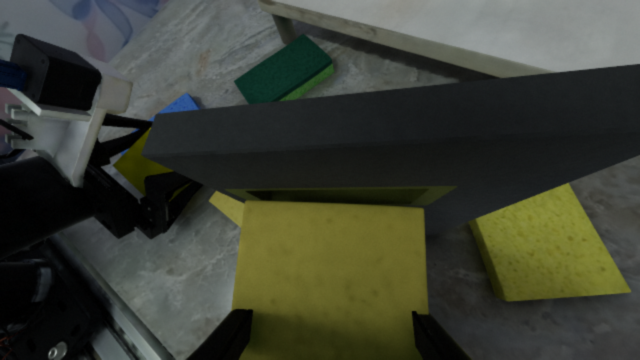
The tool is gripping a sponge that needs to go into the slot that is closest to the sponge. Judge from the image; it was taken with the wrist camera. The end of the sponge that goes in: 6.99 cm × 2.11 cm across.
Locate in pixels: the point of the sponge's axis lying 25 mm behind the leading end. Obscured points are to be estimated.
(330, 268)

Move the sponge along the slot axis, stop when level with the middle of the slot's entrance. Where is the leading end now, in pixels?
(332, 199)

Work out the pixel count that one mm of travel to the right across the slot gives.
2.3

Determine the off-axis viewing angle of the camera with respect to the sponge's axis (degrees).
81

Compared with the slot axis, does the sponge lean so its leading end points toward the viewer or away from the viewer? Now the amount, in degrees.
4° toward

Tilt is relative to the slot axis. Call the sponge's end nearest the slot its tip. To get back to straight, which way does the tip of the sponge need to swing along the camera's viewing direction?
Away from the camera

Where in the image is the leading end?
(332, 206)

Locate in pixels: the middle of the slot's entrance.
(332, 197)

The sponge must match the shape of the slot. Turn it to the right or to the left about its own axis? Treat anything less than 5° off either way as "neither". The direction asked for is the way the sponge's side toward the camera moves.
Left

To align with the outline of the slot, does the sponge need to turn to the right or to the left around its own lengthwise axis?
Left

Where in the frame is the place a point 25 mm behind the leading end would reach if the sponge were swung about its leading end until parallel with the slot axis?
(330, 268)

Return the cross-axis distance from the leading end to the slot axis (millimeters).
2.7
